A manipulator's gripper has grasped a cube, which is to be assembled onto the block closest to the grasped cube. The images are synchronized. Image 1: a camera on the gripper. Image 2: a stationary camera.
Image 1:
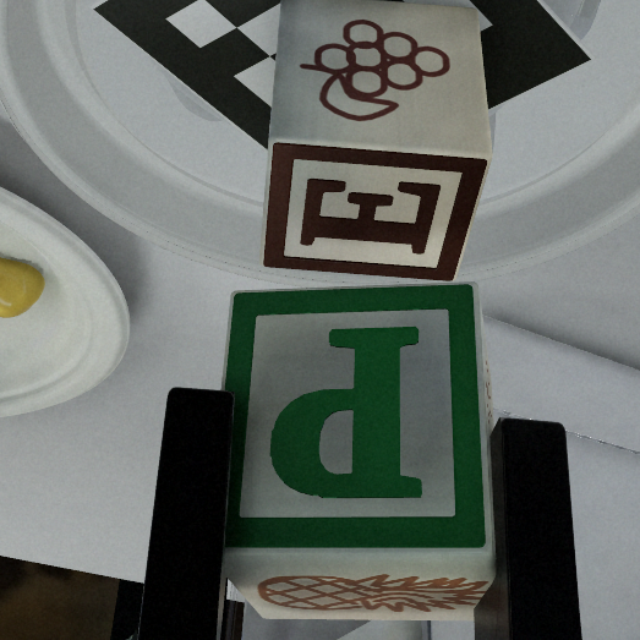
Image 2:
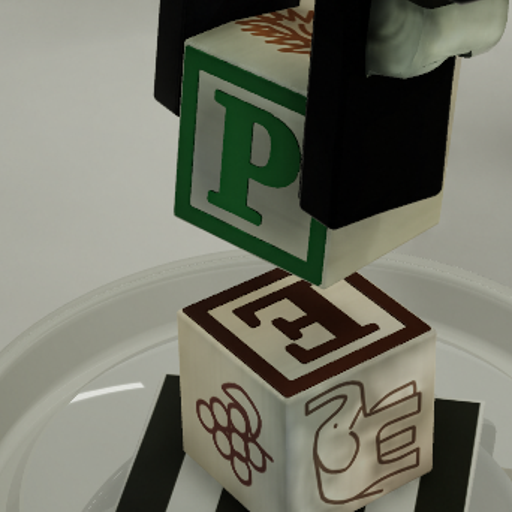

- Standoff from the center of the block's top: 18.2 mm
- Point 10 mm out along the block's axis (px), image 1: [368, 279]
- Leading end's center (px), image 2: [307, 220]
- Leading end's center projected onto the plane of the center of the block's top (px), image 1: [368, 219]
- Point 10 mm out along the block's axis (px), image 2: [305, 265]
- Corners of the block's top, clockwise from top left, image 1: [267, 139], [495, 157], [457, 285], [257, 270]
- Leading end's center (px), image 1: [368, 336]
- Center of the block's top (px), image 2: [306, 318]

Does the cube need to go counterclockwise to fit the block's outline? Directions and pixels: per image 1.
No

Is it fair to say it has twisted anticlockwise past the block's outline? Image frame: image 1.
Yes
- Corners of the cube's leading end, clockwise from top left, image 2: [169, 217], [294, 156], [441, 223], [322, 293]
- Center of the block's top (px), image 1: [368, 217]

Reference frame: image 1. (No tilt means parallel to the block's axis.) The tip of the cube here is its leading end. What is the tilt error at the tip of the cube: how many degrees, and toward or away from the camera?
7° toward the camera

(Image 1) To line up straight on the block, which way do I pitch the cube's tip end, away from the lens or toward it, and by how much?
Away from the lens, 7°
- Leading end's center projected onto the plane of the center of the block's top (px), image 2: [308, 316]

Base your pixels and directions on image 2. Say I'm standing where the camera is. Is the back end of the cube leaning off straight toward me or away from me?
Away

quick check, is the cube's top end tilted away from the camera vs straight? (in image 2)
yes
